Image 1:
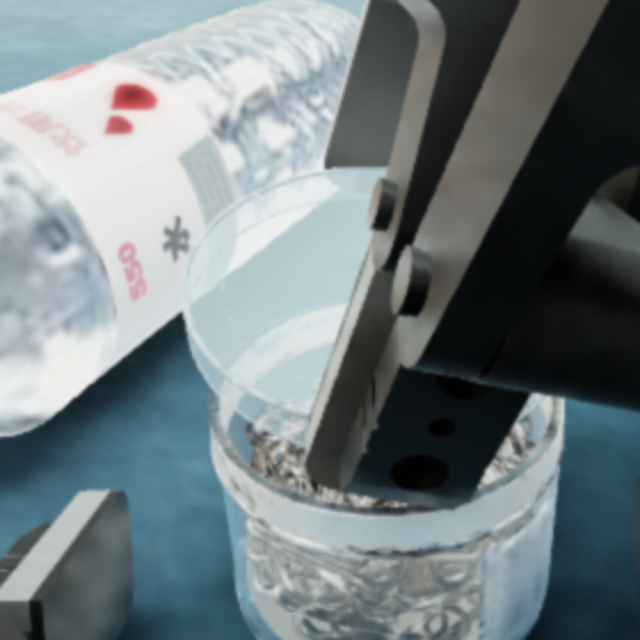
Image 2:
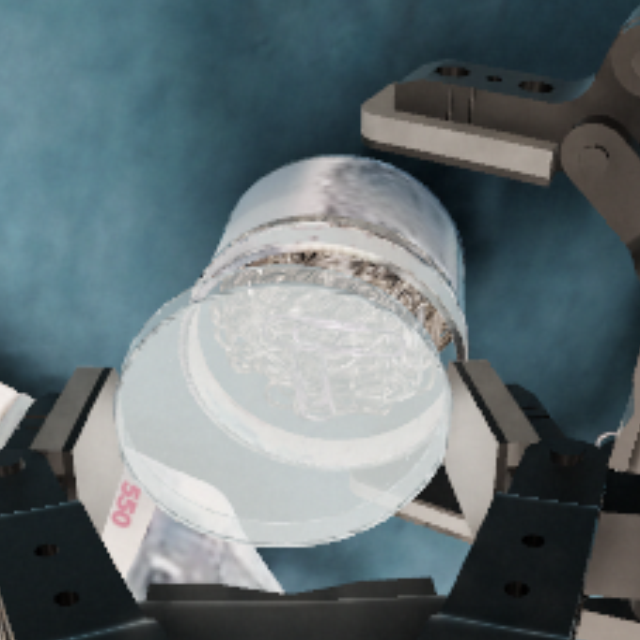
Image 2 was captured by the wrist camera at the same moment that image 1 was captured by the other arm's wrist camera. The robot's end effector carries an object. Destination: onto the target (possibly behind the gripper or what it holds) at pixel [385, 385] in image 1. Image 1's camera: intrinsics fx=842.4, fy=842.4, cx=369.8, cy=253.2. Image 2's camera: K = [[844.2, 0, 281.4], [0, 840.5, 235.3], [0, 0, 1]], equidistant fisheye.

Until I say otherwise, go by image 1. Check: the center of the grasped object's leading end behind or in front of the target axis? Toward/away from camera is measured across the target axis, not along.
Behind
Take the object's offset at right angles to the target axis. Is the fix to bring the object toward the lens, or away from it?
Toward the lens, 5.5 mm.
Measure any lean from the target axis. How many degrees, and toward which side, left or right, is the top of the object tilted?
4 degrees, right
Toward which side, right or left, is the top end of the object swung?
right
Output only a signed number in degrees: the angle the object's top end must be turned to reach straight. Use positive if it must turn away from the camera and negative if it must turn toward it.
11
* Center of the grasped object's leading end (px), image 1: [378, 306]
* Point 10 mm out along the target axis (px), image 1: [384, 334]
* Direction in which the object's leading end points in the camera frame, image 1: [-0.04, 0.78, 0.63]
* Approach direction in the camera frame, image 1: [0.03, 0.88, 0.47]
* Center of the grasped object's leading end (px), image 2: [282, 408]
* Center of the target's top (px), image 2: [320, 369]
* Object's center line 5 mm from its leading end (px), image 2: [283, 425]
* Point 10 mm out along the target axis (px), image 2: [313, 402]
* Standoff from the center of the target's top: 11.8 mm
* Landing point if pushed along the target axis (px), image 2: [292, 369]
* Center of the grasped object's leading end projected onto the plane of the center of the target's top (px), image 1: [380, 365]
